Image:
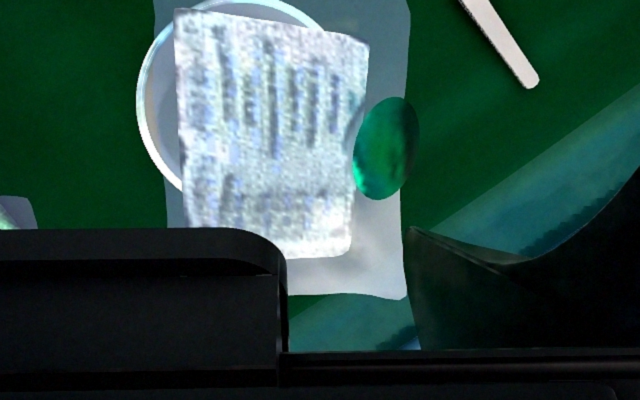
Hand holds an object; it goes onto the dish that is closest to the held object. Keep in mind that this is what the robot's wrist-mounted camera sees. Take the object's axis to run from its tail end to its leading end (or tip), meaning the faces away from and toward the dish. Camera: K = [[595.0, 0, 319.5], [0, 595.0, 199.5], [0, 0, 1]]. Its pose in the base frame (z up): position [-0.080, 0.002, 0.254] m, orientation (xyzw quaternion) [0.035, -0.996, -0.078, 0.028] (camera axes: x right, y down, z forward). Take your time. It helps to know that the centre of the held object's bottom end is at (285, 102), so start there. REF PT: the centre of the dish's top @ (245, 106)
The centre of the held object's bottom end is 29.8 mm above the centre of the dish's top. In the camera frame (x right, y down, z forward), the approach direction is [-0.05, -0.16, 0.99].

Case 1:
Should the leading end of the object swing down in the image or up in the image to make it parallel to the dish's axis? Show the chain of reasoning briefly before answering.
Leading end at (285, 102)
10 mm back along its center line: (285, 97)
If it were straight, that would be at (285, 102)
The difference has a component of 5.1 px up in the image
At about 3.75 px/mm, that's 5.1 / 3.75 = 1.4 mm
Its tail end leans asin(1.4 / 10) = 8° that way, so its leading end points down in the image
Final answer: Up
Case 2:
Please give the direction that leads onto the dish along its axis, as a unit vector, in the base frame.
[0.00, 0.00, -1.00]
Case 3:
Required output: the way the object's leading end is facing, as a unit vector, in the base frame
[-0.02, 0.13, -0.99]
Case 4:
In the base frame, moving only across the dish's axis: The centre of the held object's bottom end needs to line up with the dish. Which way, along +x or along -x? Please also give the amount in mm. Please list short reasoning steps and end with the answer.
Move right ≈ -13.8 mm, along [-1.00, -0.07, 0.00]
Move down in the image ≈ 1.1 mm, along [-0.07, 1.00, 0.00]
x: -13.8 × -1.0 + 1.1 × -0.07 = 13.7 mm
Final answer: 13.7 mm +x
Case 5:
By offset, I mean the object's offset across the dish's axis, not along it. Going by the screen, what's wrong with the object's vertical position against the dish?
It's high
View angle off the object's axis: 8°
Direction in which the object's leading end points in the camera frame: [-0.04, -0.02, 1.00]
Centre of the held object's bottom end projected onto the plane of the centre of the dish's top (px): (286, 103)
